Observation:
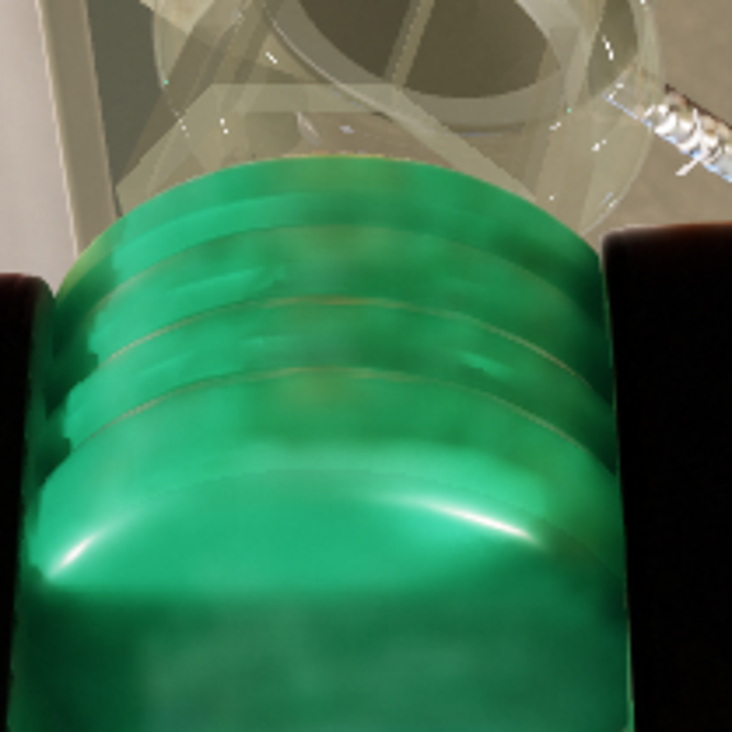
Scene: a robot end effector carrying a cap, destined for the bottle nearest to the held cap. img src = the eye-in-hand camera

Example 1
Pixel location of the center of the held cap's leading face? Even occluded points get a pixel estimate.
(347, 359)

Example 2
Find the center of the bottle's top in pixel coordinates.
(335, 261)

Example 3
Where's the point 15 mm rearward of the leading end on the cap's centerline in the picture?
(336, 641)

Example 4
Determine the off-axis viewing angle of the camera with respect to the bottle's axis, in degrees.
41°

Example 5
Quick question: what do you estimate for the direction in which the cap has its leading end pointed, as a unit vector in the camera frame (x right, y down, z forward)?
[-0.02, -0.76, 0.65]

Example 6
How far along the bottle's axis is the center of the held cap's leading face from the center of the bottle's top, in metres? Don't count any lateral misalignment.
0.0064 m

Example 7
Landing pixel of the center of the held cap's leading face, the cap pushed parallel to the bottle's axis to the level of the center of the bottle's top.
(378, 267)

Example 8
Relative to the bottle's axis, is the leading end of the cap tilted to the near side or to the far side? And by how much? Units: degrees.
near side, 4°

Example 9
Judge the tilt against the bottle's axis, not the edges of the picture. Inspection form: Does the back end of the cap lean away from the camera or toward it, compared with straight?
The back end leans 4° away from the camera.

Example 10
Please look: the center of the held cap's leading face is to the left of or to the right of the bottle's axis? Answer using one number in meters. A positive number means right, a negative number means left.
0.0019

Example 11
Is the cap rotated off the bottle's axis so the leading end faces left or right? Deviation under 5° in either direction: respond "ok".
left

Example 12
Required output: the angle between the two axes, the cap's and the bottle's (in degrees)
13°
